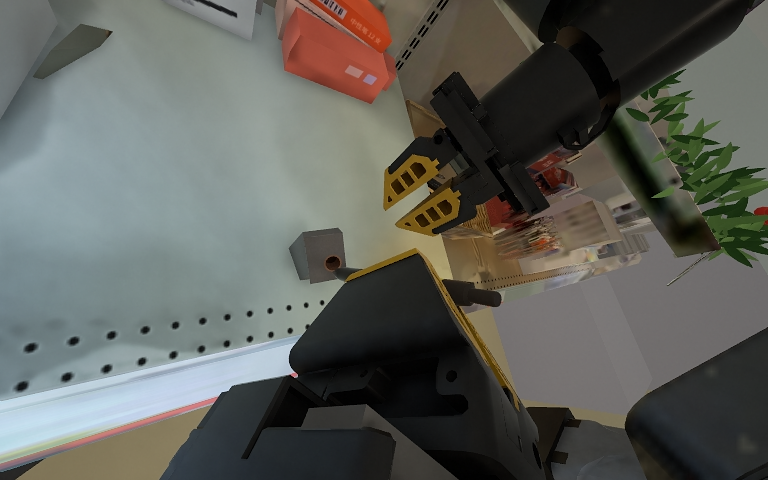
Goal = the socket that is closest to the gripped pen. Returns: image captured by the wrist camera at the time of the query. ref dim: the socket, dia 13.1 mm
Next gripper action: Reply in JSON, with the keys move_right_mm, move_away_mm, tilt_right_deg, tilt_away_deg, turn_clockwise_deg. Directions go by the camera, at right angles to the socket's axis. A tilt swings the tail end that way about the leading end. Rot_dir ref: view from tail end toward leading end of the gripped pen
{"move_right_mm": 2.2, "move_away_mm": -1.4, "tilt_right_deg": -21, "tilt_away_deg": 7, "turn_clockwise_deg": 0}
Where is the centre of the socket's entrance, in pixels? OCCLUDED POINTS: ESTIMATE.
(332, 263)
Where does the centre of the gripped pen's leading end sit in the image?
(334, 272)
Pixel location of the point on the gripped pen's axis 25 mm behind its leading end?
(348, 274)
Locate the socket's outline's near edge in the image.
(330, 256)
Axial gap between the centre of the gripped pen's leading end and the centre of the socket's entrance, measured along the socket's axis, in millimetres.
Unclear from this far: roughly 11 to 36 mm. A closer look would help.
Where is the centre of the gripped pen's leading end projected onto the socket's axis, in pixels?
(335, 270)
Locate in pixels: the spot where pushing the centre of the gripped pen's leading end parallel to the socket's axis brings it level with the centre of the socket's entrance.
(331, 265)
